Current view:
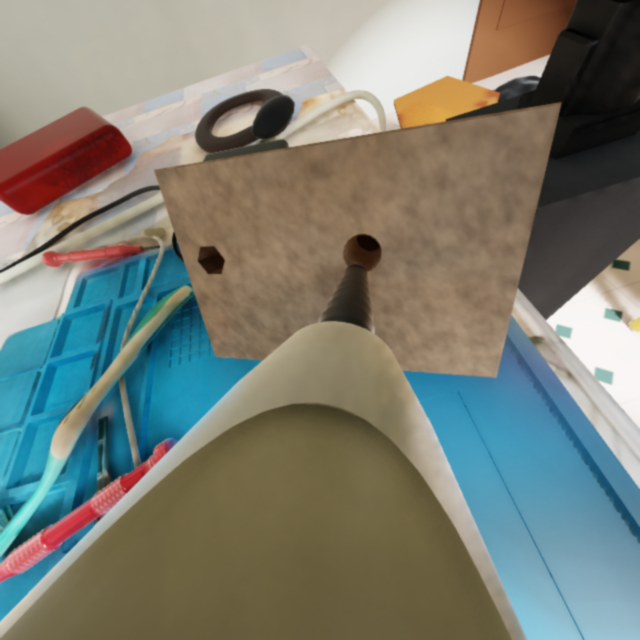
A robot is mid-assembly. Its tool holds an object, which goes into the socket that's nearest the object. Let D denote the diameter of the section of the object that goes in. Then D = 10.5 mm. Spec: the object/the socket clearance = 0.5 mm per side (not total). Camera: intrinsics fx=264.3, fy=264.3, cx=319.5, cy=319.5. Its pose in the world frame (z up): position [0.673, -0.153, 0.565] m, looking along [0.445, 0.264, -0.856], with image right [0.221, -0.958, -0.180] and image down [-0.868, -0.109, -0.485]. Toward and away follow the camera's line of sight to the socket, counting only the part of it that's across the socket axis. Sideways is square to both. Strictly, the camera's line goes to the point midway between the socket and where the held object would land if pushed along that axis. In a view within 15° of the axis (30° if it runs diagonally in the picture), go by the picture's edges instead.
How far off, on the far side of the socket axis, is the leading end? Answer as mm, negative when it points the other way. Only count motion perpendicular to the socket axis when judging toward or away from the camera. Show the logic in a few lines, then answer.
Leading end at (355, 275), socket at (361, 254)
Gap along the axis ≈ 9.3 mm
Pushed straight in, it lands at (359, 266)
Its miss has a component of 11.9 px farther from the camera
Scale that way ≈ 3.3 px/mm
Offset = 11.9 / 3.3 = 3.6 mm
Answer: 3.6
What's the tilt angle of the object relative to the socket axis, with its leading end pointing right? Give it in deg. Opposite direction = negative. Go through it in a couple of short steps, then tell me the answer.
Leading end at (355, 275)
50 mm back along its center line: (326, 425)
If it were straight, that would be at (294, 408)
The difference has a component of 37.1 px right
At about 8.82 px/mm, that's 37.1 / 8.82 = 4.2 mm
Its tail end leans asin(4.2 / 50) = 5° that way, so its leading end points left
Answer: -5
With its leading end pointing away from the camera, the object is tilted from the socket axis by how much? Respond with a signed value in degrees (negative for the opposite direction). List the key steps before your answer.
Leading end at (355, 275)
50 mm back along its center line: (326, 425)
If it were straight, that would be at (294, 408)
The difference has a component of 1.8 px farther from the camera
At about 5.99 px/mm, that's 1.8 / 5.99 = 0.3 mm
Its tail end leans asin(0.3 / 50) = 0° that way
Answer: 0
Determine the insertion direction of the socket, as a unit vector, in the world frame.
[0.83, 0.03, -0.56]
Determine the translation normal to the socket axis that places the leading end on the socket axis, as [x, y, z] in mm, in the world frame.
[2.1, -0.4, 3.1]
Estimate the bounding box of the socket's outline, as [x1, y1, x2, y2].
[343, 234, 381, 272]
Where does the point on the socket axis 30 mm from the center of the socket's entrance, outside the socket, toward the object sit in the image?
(344, 288)
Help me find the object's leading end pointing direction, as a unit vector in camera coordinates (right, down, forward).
[0.18, -0.49, 0.85]
